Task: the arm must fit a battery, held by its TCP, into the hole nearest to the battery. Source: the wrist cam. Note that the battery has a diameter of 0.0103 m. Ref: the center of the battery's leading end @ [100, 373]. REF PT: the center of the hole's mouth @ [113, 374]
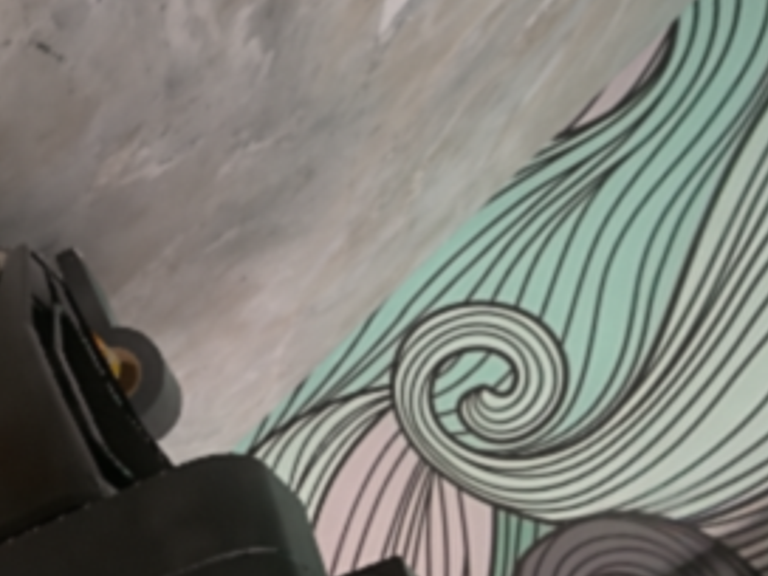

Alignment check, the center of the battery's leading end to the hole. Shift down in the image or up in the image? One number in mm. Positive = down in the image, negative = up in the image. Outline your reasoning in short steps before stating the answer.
Leading end at [100, 373], hole at [113, 374]
Gap along the axis ≈ 7.0 mm
Pushed straight in, it lands at [107, 380]
Its miss has a component of 6.0 px down in the image
Scale that way ≈ 4.21 px/mm
Offset = 6.0 / 4.21 = 1.4 mm
Answer: -1.4
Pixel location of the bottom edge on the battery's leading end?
[97, 394]
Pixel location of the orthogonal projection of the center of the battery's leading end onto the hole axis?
[107, 367]
